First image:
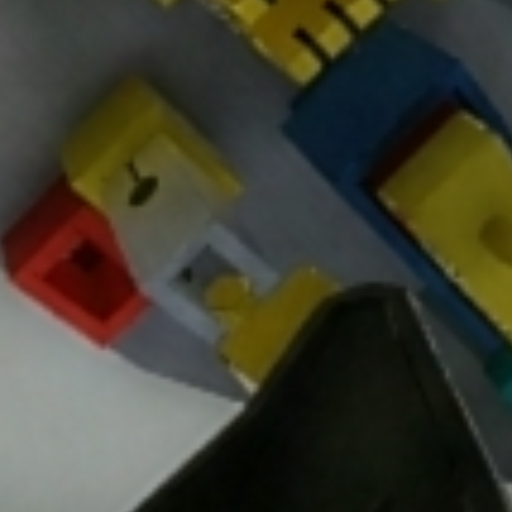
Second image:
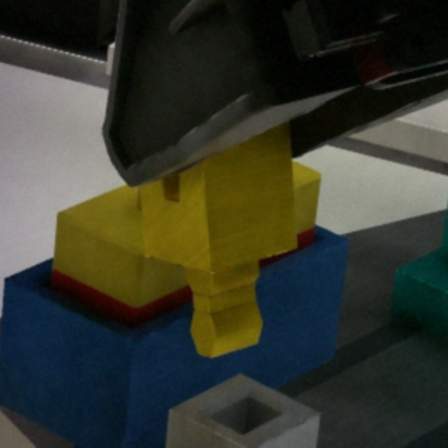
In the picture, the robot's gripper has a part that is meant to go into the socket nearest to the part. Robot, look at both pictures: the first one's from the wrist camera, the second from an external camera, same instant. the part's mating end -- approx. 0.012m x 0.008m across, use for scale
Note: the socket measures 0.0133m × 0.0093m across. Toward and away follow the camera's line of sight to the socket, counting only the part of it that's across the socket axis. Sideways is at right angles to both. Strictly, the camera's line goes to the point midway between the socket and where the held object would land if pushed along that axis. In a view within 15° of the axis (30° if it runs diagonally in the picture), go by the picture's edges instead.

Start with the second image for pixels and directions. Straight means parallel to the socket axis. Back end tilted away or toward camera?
away
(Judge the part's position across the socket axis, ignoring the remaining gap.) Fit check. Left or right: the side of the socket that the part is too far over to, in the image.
Left
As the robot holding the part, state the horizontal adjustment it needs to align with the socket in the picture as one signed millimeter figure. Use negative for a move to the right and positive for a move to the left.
-4.7 mm
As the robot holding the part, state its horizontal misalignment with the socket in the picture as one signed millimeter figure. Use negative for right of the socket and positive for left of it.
+4.7 mm
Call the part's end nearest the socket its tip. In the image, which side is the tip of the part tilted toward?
Right
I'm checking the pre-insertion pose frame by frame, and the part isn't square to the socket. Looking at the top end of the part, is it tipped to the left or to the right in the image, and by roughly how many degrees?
To the left, about 10°
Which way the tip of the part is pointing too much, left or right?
It points too much to the right.
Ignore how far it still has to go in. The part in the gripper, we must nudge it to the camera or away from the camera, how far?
Away from the camera, 2.2 mm.
